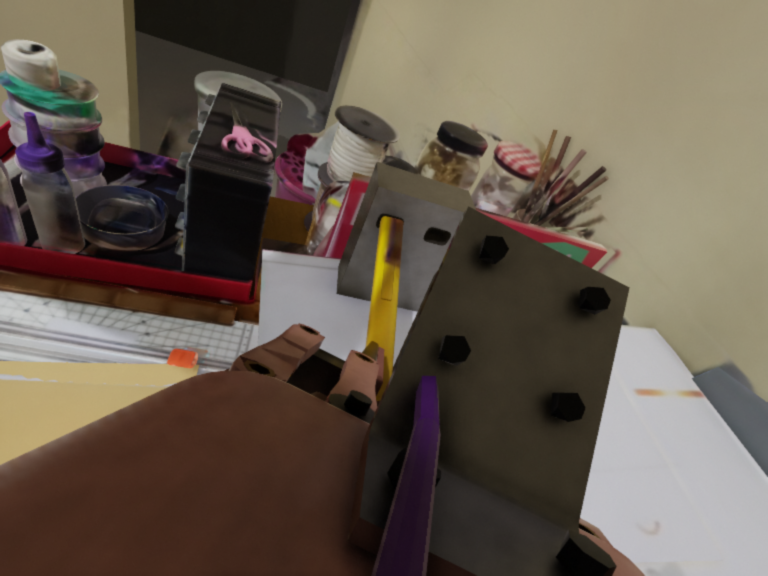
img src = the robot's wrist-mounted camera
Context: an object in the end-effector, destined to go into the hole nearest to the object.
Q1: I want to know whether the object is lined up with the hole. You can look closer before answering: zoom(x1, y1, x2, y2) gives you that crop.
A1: zoom(340, 160, 460, 280)
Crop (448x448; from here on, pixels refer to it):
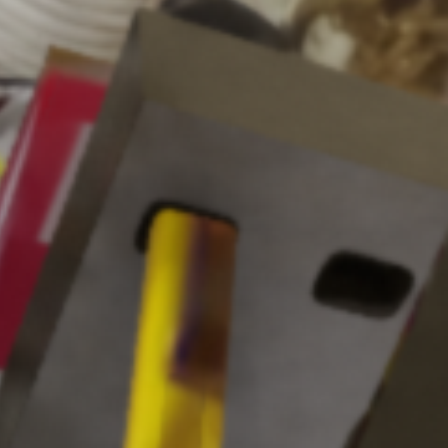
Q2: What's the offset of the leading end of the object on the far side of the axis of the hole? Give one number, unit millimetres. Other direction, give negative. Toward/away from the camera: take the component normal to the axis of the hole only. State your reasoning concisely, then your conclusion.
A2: Leading end at (194, 225), hole at (186, 237)
Gap along the axis ≈ 9.4 mm
Pushed straight in, it lands at (190, 194)
Its miss has a component of 42.3 px toward the camera
Scale that way ≈ 4.95 px/mm
Offset = 42.3 / 4.95 = 8.5 mm
Final answer: -8.5
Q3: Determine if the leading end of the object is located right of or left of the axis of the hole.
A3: right
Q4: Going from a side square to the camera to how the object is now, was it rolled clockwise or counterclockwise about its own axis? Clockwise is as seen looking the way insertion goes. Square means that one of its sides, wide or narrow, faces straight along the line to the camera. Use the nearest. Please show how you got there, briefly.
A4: Across its leading end, its midline runs from (156, 216) to (231, 234)
Square to the camera, that would run from (154, 222) to (233, 229)
So it's rolled about 12° clockwise
Final answer: clockwise
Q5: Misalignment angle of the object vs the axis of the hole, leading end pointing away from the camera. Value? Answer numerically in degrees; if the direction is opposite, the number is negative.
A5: -12
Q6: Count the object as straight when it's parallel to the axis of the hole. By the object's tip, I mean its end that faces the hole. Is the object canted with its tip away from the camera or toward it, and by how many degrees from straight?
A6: Tip toward the camera, 12°
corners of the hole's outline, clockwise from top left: (151, 194), (246, 221), (220, 277), (127, 252)
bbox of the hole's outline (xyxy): [127, 194, 246, 277]
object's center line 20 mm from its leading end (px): (185, 320)
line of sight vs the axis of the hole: 35 degrees
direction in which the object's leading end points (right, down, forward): [0.08, -0.83, 0.55]
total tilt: 14 degrees
